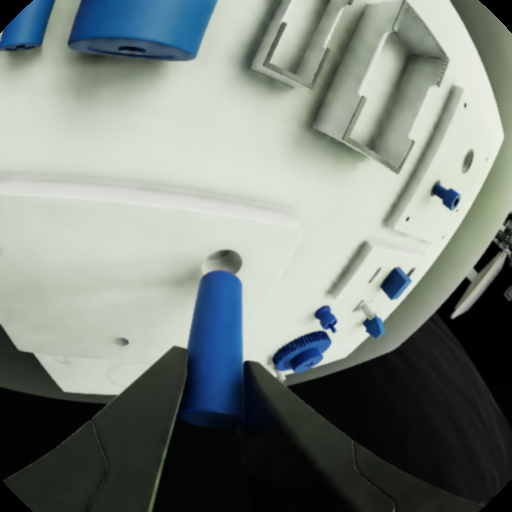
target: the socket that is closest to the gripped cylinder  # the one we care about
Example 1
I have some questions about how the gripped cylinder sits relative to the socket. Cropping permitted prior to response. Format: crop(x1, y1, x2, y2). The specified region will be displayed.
crop(120, 190, 390, 460)
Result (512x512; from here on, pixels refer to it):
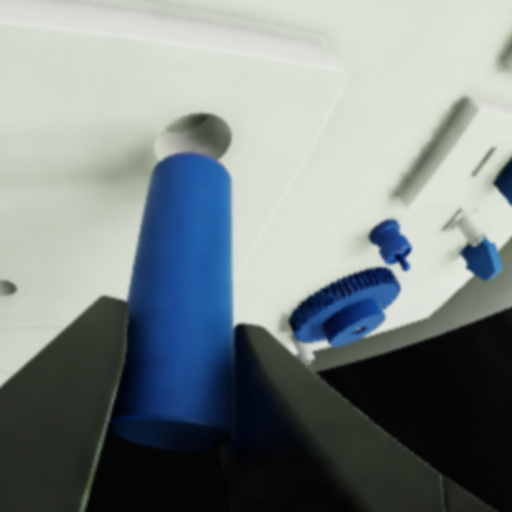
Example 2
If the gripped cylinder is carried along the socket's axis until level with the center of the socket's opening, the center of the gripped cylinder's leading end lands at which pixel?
(179, 144)
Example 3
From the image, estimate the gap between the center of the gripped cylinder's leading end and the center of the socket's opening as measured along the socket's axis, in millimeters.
11
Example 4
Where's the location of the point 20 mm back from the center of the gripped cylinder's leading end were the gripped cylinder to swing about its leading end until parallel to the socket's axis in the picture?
(219, 267)
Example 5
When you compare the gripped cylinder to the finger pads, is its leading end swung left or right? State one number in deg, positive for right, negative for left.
0.0
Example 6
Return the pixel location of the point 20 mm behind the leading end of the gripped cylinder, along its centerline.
(183, 264)
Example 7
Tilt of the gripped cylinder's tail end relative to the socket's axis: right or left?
left
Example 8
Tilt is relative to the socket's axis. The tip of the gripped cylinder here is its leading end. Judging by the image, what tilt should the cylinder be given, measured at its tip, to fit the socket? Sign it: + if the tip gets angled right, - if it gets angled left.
-15.5°
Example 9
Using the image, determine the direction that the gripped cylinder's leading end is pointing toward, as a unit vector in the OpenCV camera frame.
[-0.05, -0.57, 0.82]
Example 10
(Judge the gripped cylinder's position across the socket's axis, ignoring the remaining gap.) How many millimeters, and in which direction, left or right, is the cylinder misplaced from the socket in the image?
3 mm, left
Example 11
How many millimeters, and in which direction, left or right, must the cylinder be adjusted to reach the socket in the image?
3 mm, right
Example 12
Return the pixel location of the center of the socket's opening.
(193, 144)
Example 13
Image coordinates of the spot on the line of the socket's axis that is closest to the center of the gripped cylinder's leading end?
(207, 182)
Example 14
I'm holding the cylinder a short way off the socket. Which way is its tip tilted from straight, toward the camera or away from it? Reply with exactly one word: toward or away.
away
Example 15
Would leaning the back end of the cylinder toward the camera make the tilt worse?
Yes
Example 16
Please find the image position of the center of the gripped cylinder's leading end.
(191, 182)
